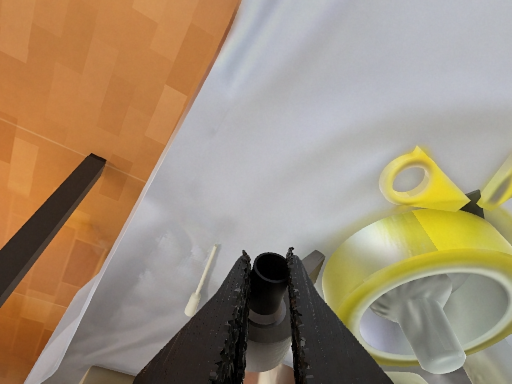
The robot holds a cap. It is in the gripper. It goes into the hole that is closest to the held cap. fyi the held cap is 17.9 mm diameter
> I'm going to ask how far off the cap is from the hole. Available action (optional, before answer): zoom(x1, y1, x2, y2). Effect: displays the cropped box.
zoom(210, 230, 320, 340)
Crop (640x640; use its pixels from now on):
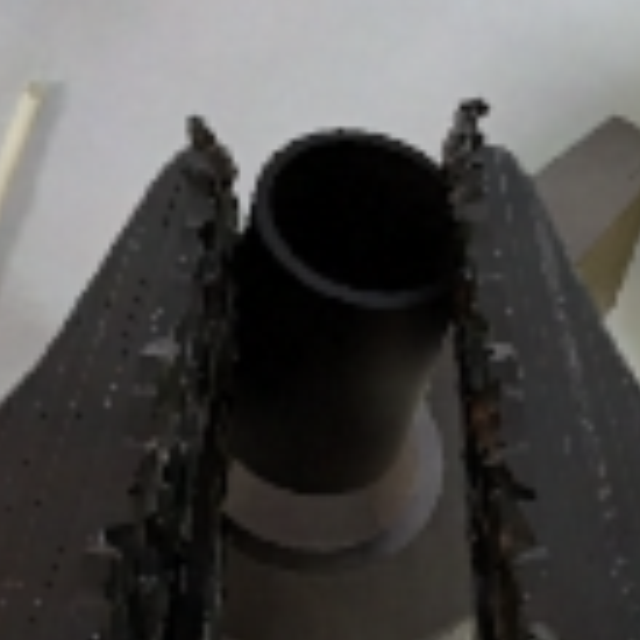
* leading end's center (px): (305, 410)
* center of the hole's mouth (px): (305, 443)
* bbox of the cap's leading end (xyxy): [202, 323, 408, 504]
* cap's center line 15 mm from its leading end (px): (340, 296)
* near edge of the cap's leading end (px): (282, 499)
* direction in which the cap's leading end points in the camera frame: [-0.18, 0.81, 0.56]
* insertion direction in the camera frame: [-0.15, 0.82, 0.56]
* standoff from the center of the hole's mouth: 1.8 mm
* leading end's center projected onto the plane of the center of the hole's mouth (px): (302, 422)

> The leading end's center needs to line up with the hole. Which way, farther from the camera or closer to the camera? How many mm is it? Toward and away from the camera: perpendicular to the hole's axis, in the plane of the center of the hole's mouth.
1.9 mm closer
